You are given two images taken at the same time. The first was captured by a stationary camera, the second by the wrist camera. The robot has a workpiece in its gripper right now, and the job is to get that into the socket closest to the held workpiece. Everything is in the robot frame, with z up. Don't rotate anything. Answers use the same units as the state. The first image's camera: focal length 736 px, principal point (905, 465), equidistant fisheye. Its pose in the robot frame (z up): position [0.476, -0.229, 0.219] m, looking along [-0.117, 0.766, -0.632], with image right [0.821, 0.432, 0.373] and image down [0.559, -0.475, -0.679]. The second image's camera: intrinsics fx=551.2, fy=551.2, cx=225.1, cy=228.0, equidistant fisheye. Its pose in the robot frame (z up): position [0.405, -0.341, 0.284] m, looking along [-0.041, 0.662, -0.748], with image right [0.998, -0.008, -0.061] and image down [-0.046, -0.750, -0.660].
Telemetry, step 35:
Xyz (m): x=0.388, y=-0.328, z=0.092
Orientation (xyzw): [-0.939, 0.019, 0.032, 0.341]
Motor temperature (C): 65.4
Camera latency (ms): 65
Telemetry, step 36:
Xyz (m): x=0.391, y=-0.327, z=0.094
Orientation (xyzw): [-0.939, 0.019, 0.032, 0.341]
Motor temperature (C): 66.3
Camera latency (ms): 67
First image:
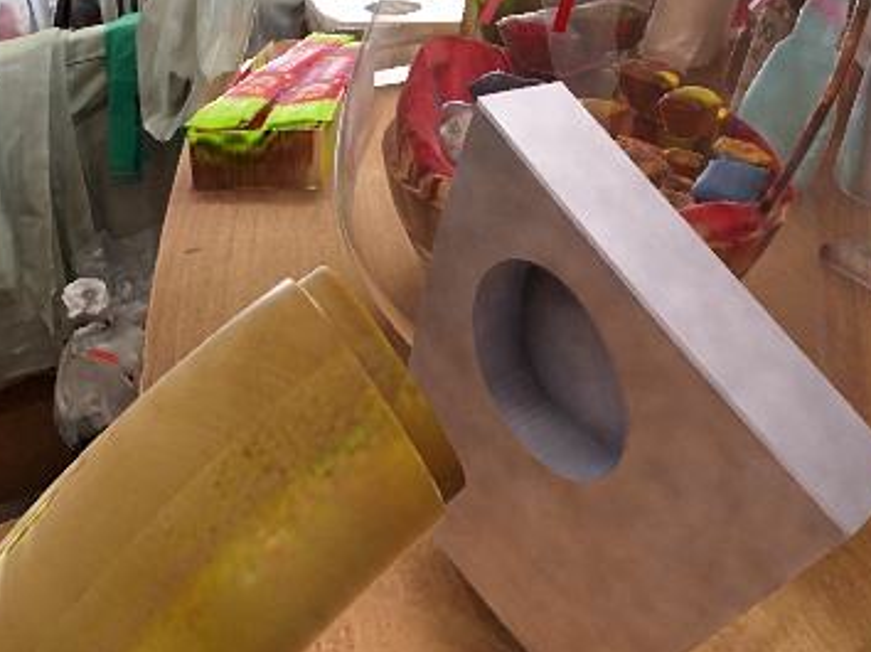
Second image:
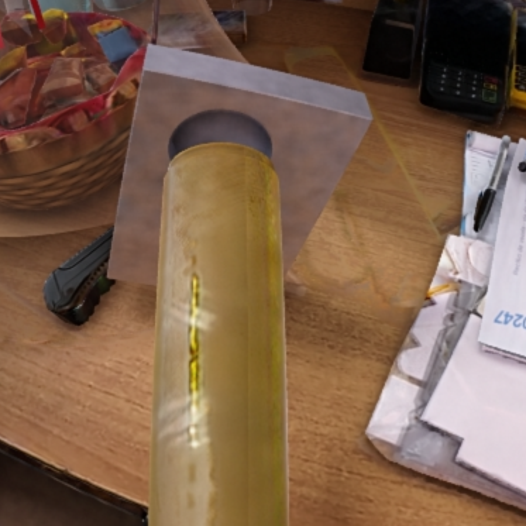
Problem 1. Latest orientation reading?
[-0.939, 0.019, 0.032, 0.341]
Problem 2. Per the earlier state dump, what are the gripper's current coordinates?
x=0.391, y=-0.327, z=0.094
